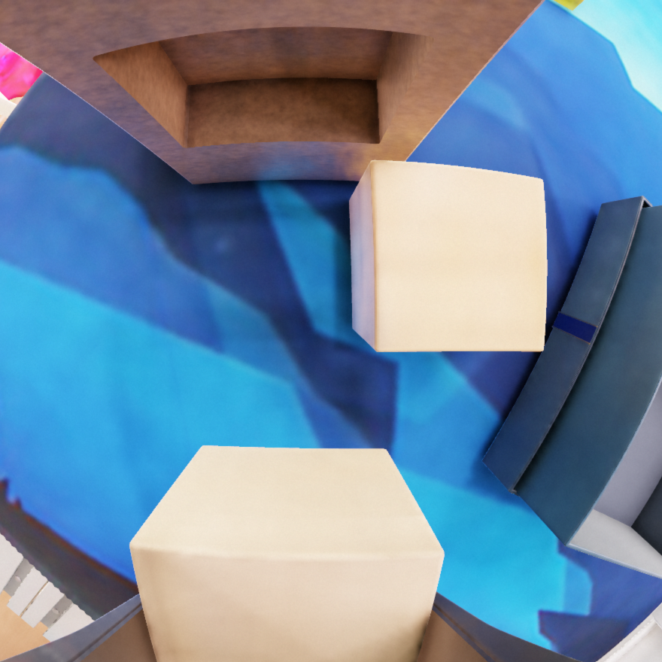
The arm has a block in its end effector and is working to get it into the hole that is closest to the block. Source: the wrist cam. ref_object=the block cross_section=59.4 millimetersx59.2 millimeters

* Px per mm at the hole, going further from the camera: 1.7

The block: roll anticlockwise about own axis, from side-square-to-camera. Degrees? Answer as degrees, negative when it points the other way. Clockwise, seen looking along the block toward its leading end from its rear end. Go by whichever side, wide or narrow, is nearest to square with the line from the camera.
2
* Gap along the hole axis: 94.6 mm

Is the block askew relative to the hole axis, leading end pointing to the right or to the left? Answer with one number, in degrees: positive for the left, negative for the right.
0
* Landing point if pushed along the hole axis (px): (291, 83)
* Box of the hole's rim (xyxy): [90, 37, 436, 148]

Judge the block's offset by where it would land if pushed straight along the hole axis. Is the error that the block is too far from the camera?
No

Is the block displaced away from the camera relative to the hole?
No
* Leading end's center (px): (290, 486)

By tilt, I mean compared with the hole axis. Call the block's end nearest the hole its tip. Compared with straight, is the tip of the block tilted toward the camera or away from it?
The tip is tilted 4° away from the camera.
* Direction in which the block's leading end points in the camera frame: [0.01, -0.98, -0.18]

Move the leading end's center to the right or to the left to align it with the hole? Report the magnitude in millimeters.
Left, 4.6 mm
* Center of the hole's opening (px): (271, 99)
